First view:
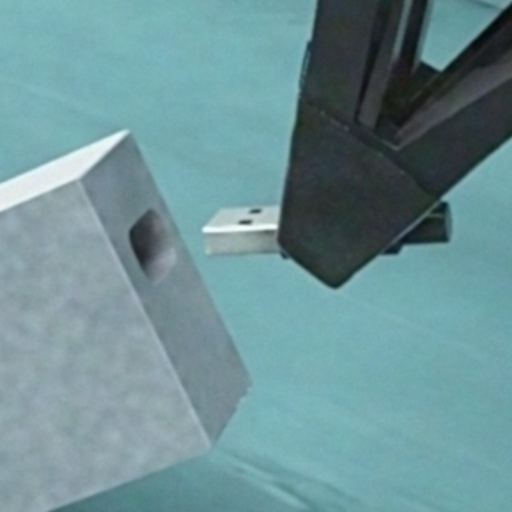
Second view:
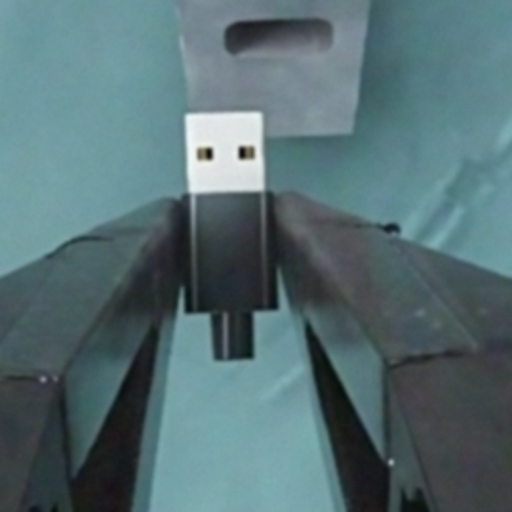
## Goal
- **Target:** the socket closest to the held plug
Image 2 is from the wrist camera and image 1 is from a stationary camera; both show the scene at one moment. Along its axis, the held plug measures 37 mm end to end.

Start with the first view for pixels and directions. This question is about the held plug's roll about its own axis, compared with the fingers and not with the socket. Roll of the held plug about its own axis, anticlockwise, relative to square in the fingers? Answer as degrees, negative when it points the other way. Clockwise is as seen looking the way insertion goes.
-1

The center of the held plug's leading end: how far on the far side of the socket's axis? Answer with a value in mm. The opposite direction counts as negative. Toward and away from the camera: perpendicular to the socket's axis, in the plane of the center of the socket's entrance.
-9

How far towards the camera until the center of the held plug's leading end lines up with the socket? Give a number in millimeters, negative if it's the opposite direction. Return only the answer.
-9

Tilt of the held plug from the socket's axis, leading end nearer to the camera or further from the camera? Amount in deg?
nearer, 3°

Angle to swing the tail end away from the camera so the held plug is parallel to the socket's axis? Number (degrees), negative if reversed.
-3

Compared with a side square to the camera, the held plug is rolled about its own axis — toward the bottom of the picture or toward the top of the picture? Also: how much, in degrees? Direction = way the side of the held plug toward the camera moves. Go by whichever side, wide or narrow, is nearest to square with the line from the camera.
down, 15°

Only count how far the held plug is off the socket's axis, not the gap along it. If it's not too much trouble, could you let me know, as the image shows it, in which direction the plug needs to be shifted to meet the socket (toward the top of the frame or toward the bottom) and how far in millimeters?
Toward the top of the frame, 2 mm

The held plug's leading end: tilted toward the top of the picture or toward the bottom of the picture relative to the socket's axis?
up

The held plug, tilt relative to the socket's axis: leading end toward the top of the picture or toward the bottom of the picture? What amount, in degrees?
up, 19°
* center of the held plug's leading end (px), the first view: (214, 232)
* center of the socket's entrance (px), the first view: (153, 246)
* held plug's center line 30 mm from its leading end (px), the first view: (403, 224)
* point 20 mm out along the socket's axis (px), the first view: (261, 201)
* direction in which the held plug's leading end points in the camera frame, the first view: [-0.97, 0.02, 0.24]
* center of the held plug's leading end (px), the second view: (224, 116)
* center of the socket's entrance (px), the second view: (279, 38)
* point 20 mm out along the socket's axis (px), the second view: (285, 149)
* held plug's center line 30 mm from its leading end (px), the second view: (231, 314)
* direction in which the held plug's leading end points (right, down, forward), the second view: [-0.04, -1.00, 0.07]
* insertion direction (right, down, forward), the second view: [-0.06, -0.92, 0.39]
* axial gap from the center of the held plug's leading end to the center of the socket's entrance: 14 mm
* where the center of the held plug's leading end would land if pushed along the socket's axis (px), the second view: (221, 40)
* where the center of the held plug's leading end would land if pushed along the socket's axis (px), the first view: (138, 263)

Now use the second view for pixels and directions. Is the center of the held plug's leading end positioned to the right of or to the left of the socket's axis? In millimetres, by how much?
left, 9 mm

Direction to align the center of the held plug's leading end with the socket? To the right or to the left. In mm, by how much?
right, 9 mm
